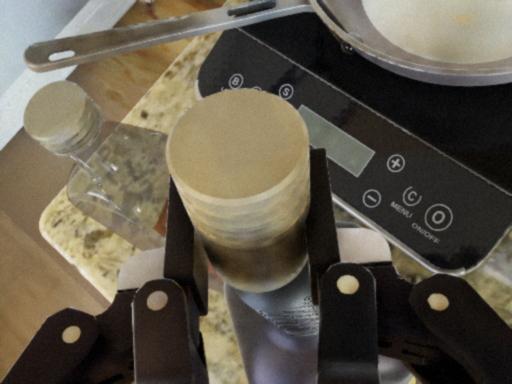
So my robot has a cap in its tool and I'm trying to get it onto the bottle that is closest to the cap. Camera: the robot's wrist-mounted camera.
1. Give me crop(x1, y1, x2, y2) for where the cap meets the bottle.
crop(140, 130, 390, 380)
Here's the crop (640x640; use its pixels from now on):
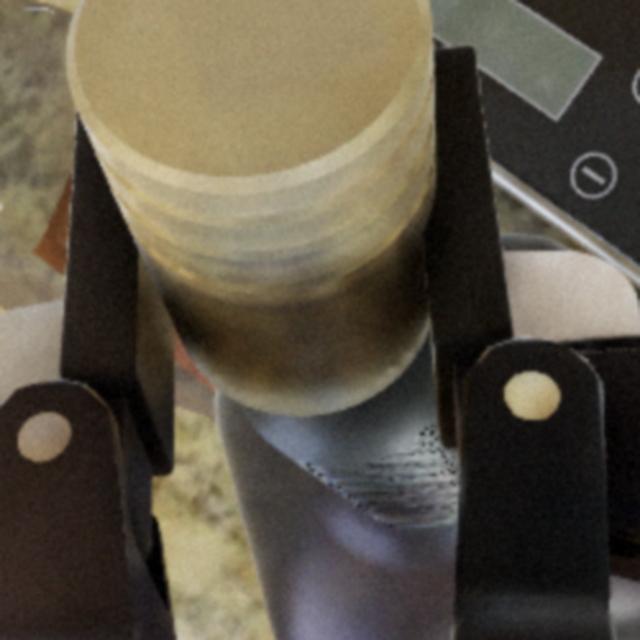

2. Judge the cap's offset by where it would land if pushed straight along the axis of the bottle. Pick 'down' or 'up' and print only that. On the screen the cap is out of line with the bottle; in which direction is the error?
up

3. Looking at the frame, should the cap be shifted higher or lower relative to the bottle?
Lower

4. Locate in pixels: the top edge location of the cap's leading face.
(305, 179)

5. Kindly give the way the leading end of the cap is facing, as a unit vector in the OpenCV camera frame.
[0.10, 0.52, 0.85]

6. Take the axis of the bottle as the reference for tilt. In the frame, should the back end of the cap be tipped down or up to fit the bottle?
down

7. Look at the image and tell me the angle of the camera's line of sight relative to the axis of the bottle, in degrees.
20

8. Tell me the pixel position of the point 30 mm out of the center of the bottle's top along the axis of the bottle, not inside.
(276, 275)

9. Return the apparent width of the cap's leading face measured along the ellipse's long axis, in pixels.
262

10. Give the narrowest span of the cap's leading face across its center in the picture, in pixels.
235

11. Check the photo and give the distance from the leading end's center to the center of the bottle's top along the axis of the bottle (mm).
16.9

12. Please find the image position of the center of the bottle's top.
(340, 349)

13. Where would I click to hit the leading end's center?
(304, 292)

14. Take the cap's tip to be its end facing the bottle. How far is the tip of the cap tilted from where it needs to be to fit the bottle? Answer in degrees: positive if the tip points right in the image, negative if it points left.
-9°

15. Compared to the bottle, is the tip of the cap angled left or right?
Left.

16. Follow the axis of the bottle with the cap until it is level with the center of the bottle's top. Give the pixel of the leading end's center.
(337, 332)

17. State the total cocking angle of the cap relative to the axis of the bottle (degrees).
12
